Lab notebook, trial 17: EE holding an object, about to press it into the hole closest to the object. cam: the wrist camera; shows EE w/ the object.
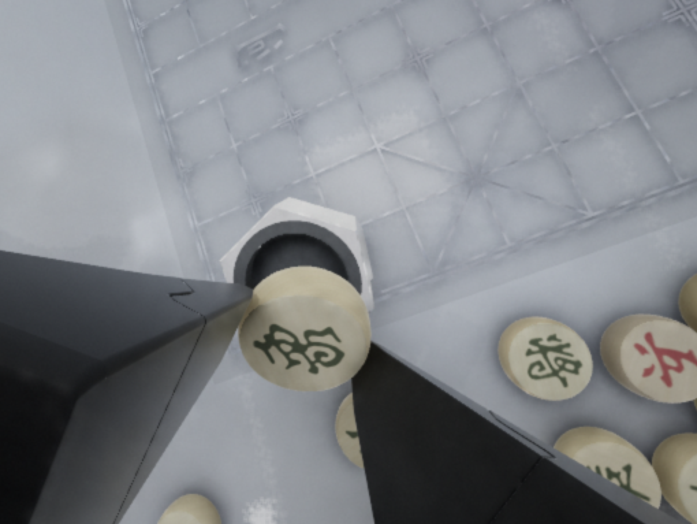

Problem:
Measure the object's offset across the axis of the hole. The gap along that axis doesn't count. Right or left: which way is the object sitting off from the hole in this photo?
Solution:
right

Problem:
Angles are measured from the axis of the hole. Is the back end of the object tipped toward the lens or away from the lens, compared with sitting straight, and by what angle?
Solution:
Away from the lens, 11°

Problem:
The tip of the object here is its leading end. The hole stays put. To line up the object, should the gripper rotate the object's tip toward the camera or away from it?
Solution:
Rotate the tip 11° away from the camera.

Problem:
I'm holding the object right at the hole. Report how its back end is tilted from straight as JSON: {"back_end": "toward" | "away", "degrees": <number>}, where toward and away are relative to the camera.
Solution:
{"back_end": "away", "degrees": 11}

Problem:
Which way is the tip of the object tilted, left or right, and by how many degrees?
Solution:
Left, 6 degrees

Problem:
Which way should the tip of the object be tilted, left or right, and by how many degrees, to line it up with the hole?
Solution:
Right, 6 degrees
